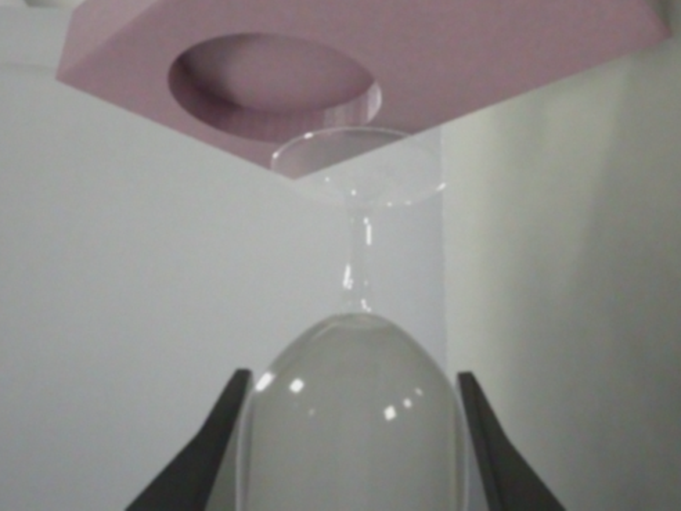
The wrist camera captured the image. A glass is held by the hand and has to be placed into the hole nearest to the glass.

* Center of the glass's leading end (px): (360, 169)
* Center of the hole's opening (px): (275, 96)
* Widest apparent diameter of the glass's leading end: 178 px
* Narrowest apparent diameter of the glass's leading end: 78 px
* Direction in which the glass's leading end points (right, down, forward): [0.01, -0.91, 0.42]
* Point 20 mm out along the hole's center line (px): (269, 162)
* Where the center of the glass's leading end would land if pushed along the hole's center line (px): (361, 153)
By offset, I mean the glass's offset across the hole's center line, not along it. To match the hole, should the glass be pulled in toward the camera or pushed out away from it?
Pulled in
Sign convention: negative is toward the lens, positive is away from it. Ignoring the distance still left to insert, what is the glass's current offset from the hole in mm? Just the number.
31.7
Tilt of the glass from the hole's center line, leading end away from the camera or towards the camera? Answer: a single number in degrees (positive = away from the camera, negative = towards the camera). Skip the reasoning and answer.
1
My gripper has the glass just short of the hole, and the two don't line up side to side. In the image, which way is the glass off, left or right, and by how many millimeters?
Right, 26.0 mm
